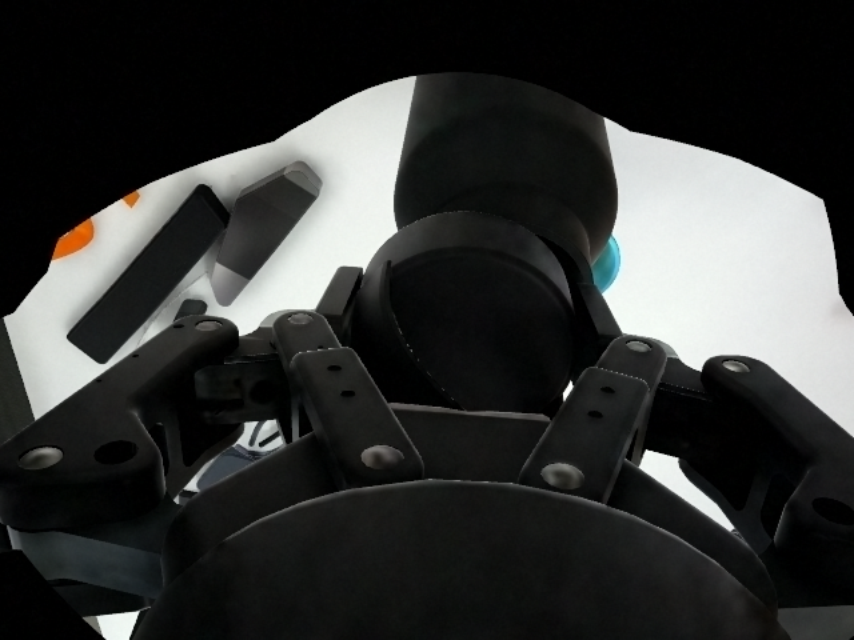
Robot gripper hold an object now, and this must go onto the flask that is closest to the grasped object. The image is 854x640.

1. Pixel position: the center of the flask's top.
(503, 292)
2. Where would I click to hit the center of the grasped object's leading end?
(463, 307)
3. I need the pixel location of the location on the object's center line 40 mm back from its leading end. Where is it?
(461, 395)
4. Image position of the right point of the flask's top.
(594, 295)
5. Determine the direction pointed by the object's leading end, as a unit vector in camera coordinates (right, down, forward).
[0.06, -0.53, 0.84]
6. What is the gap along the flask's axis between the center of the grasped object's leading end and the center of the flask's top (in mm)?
7.9 mm
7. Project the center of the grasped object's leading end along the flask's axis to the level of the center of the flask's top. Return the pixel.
(464, 288)
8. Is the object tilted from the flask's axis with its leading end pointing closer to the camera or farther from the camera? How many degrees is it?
farther, 13 degrees
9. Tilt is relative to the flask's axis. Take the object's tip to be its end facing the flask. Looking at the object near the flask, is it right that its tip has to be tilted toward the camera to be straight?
Yes
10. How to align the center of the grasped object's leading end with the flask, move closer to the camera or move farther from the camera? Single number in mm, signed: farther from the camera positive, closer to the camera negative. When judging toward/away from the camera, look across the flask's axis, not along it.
0.9
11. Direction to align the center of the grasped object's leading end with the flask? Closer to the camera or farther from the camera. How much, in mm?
farther, 0.9 mm
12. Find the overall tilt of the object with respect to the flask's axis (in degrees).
14 degrees
